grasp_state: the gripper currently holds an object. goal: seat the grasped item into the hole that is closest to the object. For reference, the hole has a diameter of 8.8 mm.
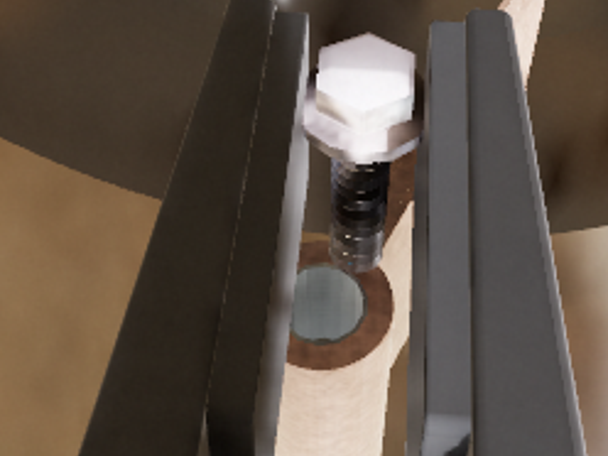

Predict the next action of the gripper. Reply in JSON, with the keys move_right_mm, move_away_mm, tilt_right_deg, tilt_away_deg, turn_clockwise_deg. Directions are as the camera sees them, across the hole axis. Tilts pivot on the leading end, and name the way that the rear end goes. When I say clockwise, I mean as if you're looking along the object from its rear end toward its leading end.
{"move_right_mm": -3.5, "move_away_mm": -4.5, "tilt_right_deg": -1, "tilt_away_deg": -5, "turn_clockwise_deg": 0}
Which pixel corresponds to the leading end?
x=355, y=255
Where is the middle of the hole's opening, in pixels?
x=321, y=303
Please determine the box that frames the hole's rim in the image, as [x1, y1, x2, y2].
[280, 267, 362, 341]
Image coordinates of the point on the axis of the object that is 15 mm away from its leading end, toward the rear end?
x=361, y=163
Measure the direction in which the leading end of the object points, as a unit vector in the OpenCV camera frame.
[-0.03, 0.68, 0.73]
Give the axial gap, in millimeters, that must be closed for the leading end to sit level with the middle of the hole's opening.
2.3 mm
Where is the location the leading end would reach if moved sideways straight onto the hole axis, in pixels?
x=321, y=292
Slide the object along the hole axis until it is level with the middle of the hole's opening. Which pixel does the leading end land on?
x=355, y=265
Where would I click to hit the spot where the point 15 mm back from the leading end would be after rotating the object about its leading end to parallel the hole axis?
x=359, y=175
